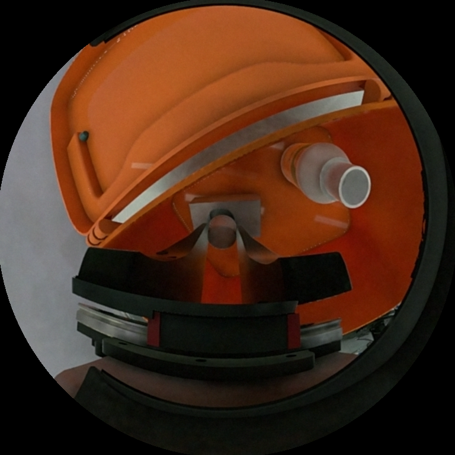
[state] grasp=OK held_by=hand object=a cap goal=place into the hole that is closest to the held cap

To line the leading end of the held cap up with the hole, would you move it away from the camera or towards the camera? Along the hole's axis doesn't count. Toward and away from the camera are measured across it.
towards
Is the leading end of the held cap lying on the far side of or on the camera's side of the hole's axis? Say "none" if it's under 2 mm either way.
far side
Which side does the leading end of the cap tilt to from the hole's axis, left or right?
left
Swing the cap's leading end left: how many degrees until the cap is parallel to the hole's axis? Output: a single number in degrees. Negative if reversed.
-6.0
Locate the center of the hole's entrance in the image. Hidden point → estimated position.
(220, 220)
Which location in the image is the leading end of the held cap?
(222, 227)
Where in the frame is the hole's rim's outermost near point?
(224, 208)
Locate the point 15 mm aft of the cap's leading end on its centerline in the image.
(221, 235)
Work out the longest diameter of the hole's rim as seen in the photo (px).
28
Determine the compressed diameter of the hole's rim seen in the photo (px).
25
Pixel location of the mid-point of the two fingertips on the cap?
(221, 221)
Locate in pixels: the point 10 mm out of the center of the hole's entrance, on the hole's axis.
(219, 225)
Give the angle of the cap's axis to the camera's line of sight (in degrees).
29.6
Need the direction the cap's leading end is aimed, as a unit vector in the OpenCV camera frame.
[0.01, -0.49, 0.87]
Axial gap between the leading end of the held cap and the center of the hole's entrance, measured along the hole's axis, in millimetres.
5.1 mm
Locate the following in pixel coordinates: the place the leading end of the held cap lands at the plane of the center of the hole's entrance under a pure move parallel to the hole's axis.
(223, 225)
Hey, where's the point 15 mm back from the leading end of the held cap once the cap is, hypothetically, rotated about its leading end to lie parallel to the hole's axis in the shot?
(220, 234)
